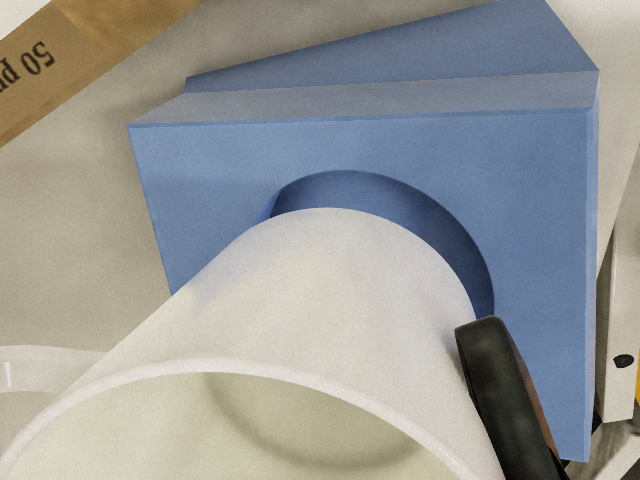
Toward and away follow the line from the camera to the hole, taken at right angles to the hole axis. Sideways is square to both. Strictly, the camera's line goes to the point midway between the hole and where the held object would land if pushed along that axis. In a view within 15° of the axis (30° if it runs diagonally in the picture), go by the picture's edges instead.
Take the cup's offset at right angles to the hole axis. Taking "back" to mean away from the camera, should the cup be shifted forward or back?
back

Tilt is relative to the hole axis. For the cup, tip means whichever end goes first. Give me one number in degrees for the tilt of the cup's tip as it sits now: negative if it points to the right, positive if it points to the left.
+6°

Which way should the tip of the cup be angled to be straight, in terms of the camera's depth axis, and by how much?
Toward the camera, 15°

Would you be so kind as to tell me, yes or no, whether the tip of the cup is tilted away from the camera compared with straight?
Yes

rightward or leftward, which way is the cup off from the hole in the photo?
rightward

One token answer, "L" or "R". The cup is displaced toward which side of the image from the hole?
R
